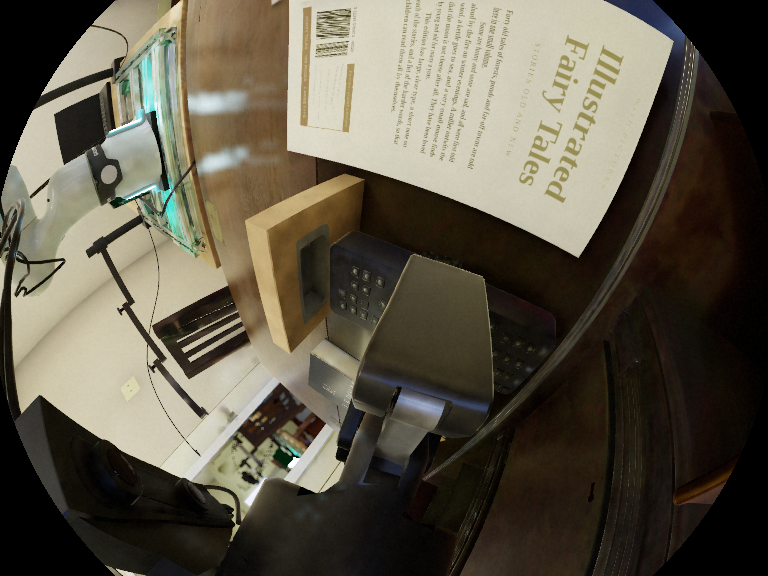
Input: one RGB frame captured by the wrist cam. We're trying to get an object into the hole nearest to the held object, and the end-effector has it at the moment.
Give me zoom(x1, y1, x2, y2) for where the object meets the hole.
zoom(210, 70, 610, 470)
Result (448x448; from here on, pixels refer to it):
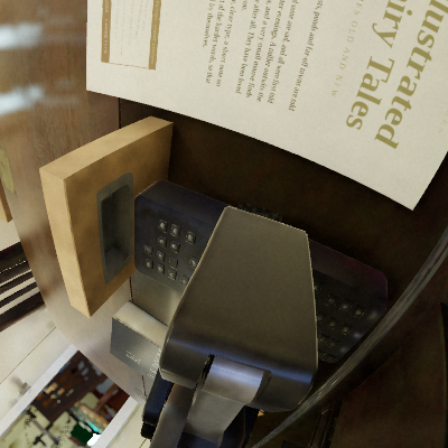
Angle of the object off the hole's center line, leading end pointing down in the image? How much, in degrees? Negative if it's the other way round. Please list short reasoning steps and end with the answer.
Leading end at (144, 225)
50 mm back along its center line: (221, 260)
If it were straight, that would be at (220, 262)
The difference has a component of 2.1 px up in the image
At about 1.86 px/mm, that's 2.1 / 1.86 = 1.1 mm
Its back end leans asin(1.1 / 50) = 1° that way, so its leading end points down in the image
=> 1
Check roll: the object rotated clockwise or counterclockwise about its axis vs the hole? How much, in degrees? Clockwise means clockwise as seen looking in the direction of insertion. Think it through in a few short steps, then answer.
Across its leading end, its midline runs from (143, 258) to (145, 186)
Matched to the hole, that would run from (143, 257) to (145, 186)
So it's rolled about 1° clockwise
=> Clockwise, 1°
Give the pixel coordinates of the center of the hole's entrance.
(117, 232)
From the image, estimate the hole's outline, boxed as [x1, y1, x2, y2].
[99, 181, 130, 277]
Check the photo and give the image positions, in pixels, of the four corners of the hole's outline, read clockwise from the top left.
(99, 201), (129, 181), (130, 254), (107, 277)
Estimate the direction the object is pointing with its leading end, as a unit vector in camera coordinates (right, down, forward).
[-0.88, -0.40, 0.27]
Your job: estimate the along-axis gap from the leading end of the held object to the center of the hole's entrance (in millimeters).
13.6 mm
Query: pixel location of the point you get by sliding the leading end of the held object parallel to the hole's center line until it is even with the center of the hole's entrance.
(126, 216)
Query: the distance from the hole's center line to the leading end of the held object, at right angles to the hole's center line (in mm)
10.9 mm
